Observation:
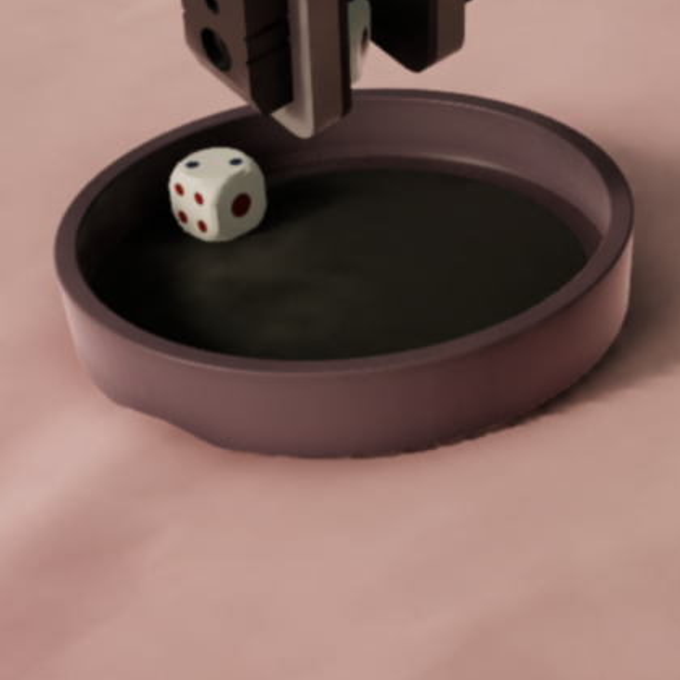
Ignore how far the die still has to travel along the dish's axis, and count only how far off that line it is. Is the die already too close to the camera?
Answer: No
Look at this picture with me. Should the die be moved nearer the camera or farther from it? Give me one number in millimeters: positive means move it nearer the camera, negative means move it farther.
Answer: +1 mm
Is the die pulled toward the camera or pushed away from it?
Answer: pushed
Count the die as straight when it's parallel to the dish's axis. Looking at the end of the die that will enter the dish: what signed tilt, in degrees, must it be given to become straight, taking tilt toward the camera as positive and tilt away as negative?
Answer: 16°
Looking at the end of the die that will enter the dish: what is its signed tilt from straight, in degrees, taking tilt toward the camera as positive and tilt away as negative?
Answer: -16°
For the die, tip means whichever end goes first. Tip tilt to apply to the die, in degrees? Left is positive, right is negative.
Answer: -3°
